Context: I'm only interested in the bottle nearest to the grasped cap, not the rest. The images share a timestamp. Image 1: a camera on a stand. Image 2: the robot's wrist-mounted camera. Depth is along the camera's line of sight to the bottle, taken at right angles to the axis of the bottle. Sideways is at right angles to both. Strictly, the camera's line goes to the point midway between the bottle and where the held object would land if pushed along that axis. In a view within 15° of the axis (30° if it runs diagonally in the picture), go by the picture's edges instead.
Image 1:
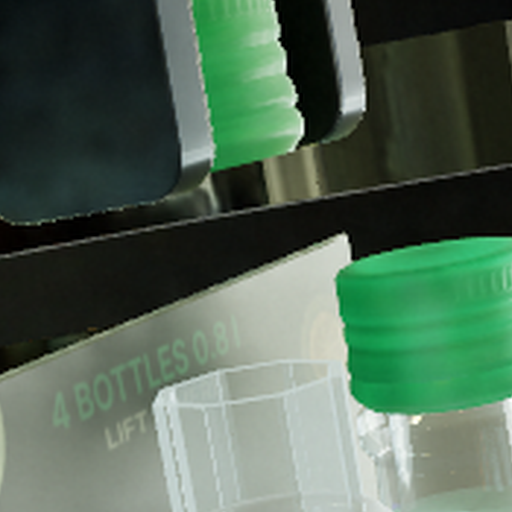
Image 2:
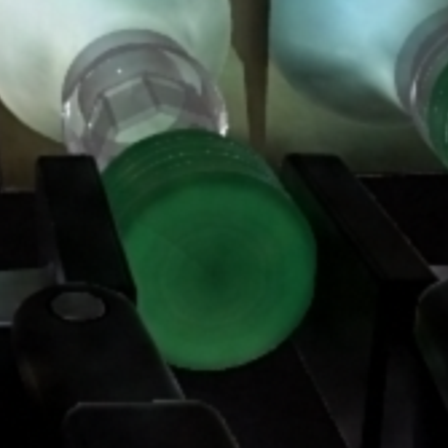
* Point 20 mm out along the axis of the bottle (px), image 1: (214, 185)
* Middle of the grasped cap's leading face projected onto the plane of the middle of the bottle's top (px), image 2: (153, 153)
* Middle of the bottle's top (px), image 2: (163, 169)
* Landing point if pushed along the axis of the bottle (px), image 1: (219, 387)
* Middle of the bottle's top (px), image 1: (249, 382)
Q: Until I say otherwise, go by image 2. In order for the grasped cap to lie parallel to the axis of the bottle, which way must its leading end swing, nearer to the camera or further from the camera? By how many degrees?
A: Nearer, 3.6°
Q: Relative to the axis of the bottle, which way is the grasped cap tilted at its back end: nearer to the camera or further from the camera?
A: Nearer
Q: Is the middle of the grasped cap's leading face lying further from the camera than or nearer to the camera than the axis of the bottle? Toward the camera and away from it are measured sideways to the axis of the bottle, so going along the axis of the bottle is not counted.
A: Nearer
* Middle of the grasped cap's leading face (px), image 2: (181, 218)
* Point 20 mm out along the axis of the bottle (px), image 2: (190, 231)
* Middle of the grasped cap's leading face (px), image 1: (182, 177)
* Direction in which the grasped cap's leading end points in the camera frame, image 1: [0.23, 0.96, 0.14]
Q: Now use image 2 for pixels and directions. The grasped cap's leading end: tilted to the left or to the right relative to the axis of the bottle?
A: Left
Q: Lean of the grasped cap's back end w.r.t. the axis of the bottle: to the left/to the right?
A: Right
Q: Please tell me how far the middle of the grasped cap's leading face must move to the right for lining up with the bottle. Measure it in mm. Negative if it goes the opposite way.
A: 0.4
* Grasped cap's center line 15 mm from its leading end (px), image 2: (206, 266)
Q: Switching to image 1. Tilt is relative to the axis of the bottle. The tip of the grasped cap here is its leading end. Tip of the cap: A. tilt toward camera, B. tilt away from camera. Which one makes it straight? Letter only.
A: B
